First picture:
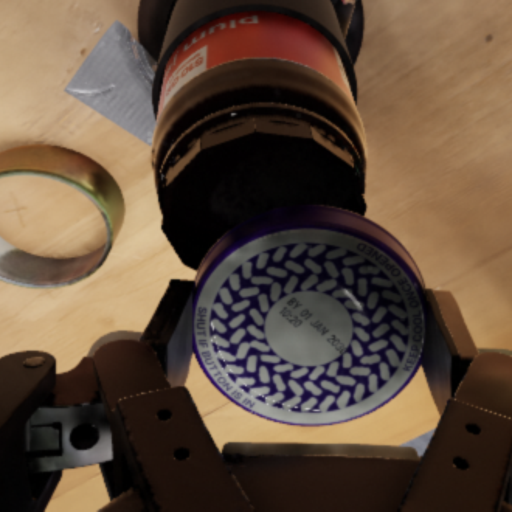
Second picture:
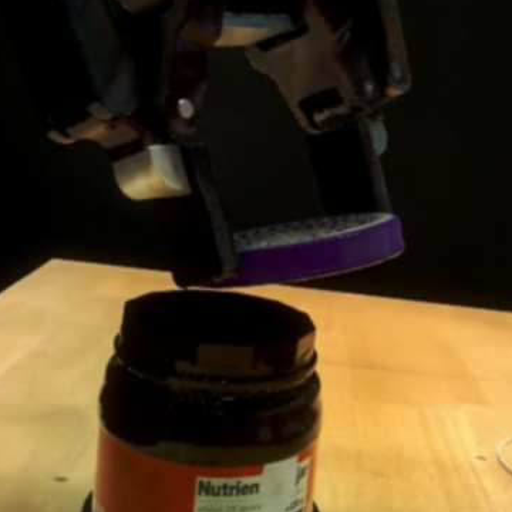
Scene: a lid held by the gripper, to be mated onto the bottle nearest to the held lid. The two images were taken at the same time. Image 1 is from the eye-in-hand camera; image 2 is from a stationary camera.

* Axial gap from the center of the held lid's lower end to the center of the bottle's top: 19.5 mm
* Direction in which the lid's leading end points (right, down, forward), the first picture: [0.04, -0.33, 0.94]
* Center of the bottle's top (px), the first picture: (264, 218)

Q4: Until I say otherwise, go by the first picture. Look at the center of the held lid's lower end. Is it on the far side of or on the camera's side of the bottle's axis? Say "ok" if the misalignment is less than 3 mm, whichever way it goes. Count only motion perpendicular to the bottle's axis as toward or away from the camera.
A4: Far side

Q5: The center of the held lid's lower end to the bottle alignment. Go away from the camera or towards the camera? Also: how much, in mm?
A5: 19.4 mm towards

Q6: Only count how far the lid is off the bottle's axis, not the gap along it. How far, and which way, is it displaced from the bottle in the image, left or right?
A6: 9.3 mm right

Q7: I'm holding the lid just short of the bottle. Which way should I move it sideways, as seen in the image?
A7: Left.
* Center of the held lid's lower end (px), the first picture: (308, 310)
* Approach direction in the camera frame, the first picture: [-0.08, -0.55, 0.83]
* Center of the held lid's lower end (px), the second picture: (294, 263)
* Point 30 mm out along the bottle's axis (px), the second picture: (228, 219)
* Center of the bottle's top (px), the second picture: (219, 314)

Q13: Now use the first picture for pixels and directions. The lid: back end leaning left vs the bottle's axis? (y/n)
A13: Yes
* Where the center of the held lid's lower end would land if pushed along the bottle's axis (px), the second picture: (287, 325)

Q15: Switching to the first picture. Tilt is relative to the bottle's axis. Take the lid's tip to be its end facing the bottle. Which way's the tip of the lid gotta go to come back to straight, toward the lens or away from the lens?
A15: Toward

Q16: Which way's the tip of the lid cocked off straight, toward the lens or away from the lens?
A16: Away
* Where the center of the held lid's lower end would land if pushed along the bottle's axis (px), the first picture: (301, 261)
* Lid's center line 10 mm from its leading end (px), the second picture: (289, 231)
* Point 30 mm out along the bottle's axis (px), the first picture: (271, 296)
